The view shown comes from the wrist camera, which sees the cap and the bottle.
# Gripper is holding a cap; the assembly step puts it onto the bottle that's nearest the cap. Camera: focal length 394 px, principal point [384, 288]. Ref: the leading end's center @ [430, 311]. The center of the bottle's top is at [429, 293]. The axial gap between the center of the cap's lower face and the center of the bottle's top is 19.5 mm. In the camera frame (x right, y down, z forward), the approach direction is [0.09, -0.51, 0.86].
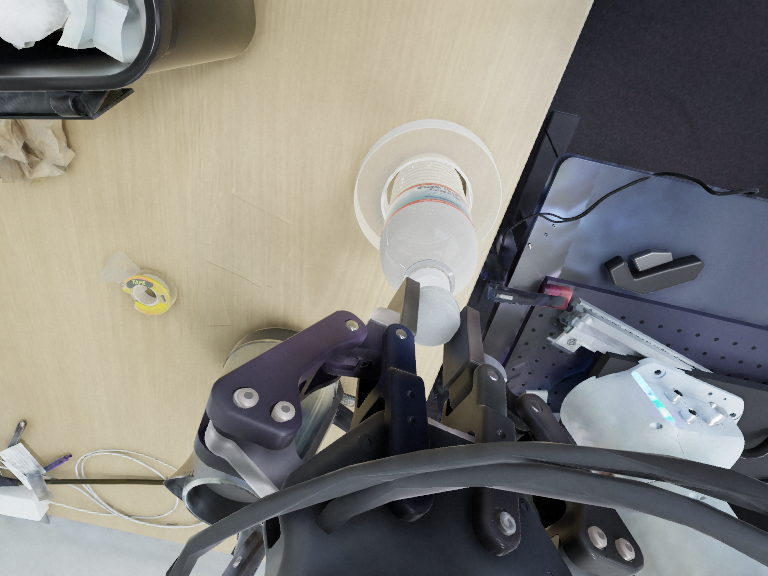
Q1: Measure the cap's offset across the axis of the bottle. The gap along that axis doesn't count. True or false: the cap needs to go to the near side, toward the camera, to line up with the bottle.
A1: False

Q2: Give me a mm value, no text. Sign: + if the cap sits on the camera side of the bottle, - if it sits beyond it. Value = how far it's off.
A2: 2.1
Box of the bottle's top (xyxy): [408, 275, 450, 311]
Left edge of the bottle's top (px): [408, 294]
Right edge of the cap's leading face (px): [459, 310]
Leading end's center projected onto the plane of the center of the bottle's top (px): [429, 290]
